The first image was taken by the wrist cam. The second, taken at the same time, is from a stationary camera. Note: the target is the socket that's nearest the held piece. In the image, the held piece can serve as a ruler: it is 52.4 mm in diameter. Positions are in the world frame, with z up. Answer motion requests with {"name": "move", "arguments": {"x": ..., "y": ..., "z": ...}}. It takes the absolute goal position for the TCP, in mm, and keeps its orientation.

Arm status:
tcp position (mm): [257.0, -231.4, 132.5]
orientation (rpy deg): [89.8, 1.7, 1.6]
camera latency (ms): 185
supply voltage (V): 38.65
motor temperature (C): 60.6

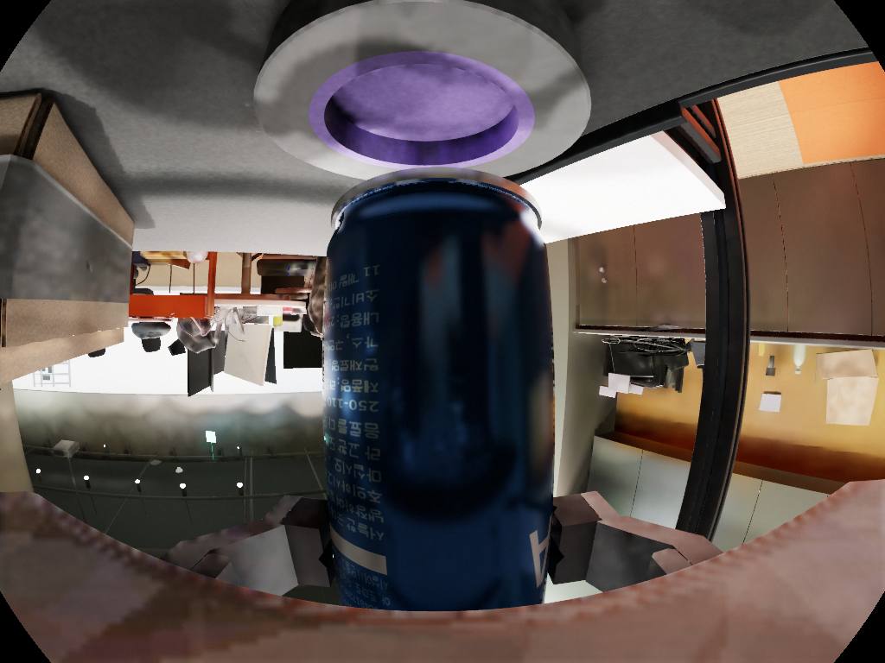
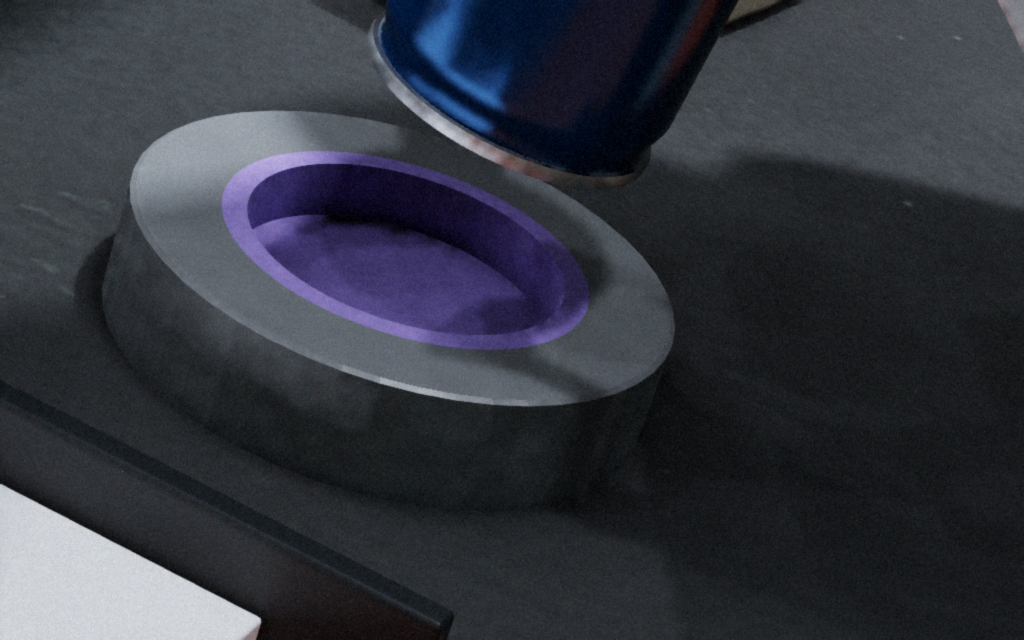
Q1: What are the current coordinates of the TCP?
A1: [257.0, -231.4, 132.5]
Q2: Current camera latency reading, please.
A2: 185 ms
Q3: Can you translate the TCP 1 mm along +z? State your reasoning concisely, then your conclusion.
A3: Now at [257.0, -231.4, 132.5]
Move by [0.0, 0.0, 1.0]
x: 257.0 + 0.0 = 257.0
y: -231.4 + 0.0 = -231.4
z: 132.5 + 1.0 = 133.5
So: {"name": "move", "arguments": {"x": 257.0, "y": -231.4, "z": 133.5}}
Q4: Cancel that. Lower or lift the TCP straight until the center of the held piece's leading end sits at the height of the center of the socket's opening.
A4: {"name": "move", "arguments": {"x": 257.0, "y": -231.4, "z": 99.1}}
